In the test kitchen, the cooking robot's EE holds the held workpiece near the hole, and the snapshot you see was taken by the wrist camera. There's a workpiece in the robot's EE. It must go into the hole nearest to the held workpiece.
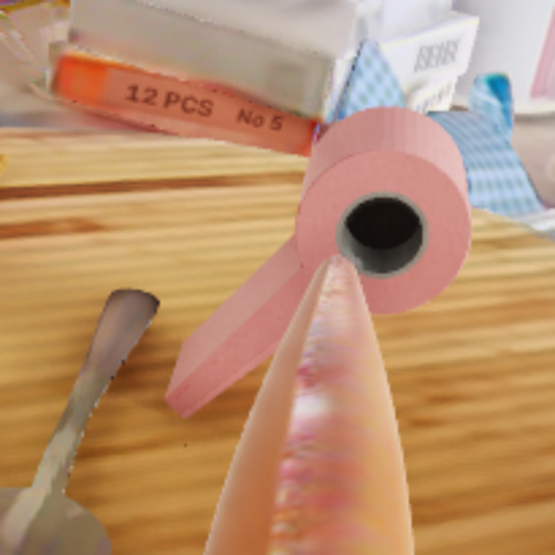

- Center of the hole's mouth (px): (382, 235)
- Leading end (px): (337, 266)
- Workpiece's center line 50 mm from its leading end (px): (324, 396)
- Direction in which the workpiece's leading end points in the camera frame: [0.14, -0.54, 0.83]
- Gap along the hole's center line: 10.2 mm
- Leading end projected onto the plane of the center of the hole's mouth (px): (340, 246)

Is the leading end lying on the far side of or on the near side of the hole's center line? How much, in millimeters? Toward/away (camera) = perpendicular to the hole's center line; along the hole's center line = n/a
Far side, 2.5 mm

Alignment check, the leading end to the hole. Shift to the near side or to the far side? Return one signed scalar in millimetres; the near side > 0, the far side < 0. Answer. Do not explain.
+2.5
